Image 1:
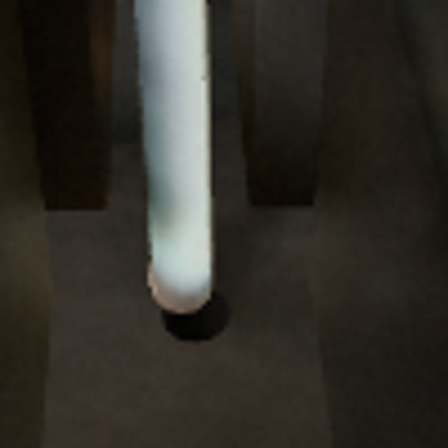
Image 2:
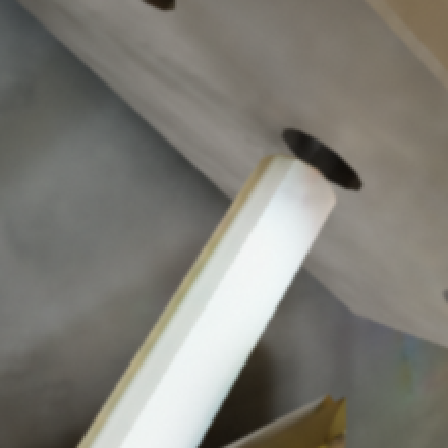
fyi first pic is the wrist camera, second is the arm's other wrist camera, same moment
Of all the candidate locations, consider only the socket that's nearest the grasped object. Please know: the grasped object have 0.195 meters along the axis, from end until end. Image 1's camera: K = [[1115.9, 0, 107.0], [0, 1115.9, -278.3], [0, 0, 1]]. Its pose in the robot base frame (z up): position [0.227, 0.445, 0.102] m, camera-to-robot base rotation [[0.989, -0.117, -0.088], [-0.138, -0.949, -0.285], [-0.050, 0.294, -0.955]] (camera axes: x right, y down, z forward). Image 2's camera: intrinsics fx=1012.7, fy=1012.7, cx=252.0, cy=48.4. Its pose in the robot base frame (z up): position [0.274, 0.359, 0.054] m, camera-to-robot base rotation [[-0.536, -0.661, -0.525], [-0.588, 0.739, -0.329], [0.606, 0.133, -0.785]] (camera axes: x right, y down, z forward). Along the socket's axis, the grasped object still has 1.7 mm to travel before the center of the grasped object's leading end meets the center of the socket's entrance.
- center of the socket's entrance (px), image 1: (196, 314)
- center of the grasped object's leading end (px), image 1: (181, 287)
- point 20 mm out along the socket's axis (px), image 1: (177, 182)
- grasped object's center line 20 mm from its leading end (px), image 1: (177, 184)
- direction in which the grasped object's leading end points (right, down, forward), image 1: [0.06, 0.86, 0.50]
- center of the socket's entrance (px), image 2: (321, 160)
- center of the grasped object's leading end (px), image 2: (299, 178)
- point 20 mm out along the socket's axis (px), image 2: (183, 348)
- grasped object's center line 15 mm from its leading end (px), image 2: (217, 315)
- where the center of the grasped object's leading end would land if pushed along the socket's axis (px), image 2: (310, 163)
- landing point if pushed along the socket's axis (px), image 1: (183, 297)
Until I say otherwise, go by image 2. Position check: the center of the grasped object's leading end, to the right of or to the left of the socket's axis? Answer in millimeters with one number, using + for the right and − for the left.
-0.6
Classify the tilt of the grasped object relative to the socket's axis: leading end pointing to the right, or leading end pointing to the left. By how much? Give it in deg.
5 degrees left
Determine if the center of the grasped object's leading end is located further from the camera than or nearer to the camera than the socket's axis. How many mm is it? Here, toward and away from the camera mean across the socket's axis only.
3.2 mm further
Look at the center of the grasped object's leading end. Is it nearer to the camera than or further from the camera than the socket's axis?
further
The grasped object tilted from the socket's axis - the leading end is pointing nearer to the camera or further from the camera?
further
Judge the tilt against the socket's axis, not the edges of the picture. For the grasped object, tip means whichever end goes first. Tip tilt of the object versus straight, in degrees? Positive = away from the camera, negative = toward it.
+13°
